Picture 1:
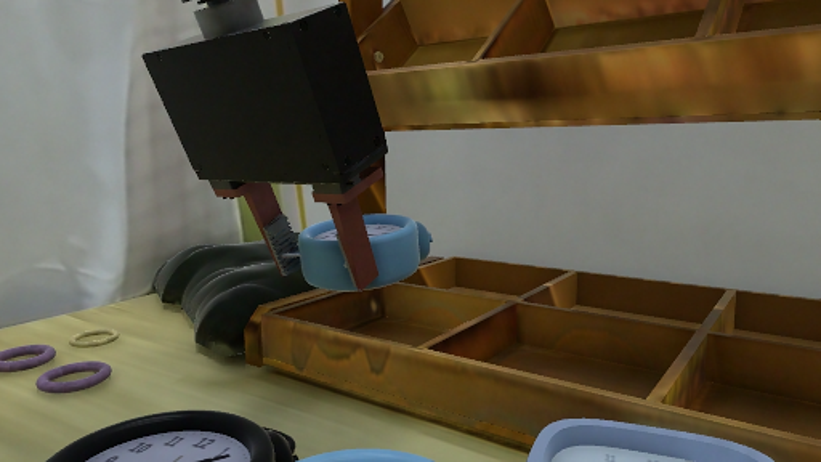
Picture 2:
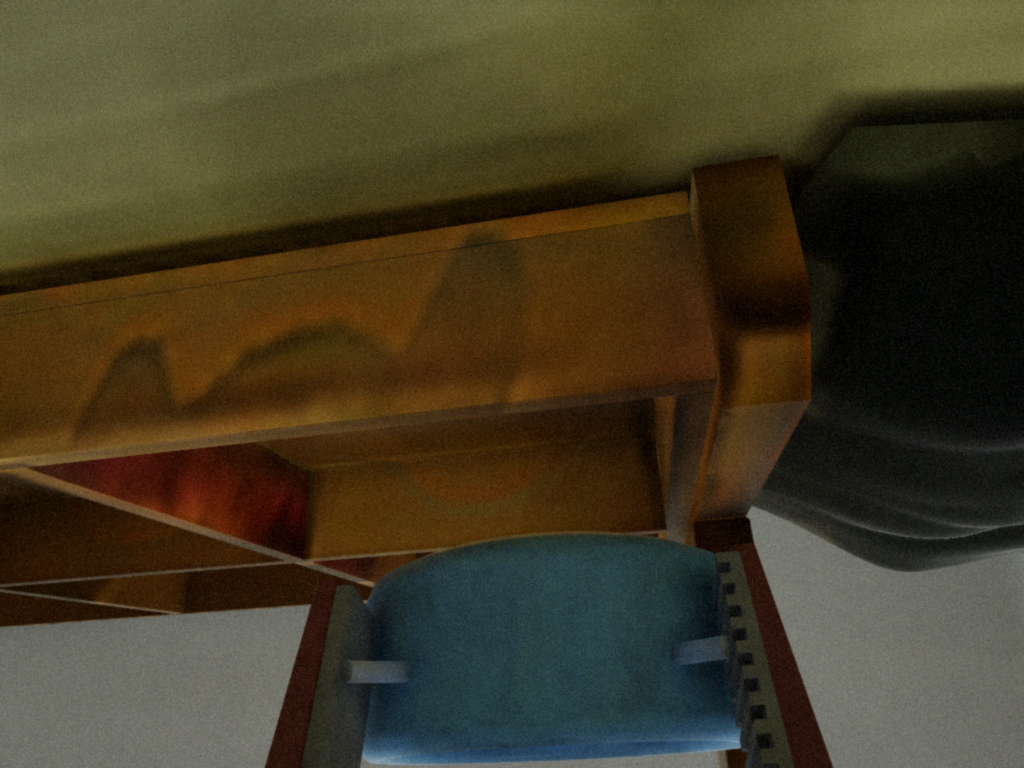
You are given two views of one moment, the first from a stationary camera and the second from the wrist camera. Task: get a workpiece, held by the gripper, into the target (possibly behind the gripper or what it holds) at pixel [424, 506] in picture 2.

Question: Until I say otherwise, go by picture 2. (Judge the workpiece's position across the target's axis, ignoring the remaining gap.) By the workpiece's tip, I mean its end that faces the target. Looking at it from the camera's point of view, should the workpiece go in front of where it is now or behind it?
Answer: behind
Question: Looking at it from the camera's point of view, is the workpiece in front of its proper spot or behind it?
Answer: front
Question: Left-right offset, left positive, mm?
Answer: -31 mm
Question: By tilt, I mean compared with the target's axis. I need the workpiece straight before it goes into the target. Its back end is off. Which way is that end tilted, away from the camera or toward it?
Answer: Toward the camera.
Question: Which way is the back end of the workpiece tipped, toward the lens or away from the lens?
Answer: Toward the lens
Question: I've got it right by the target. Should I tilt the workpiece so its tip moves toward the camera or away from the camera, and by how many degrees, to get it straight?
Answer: Tip toward the camera, 7°
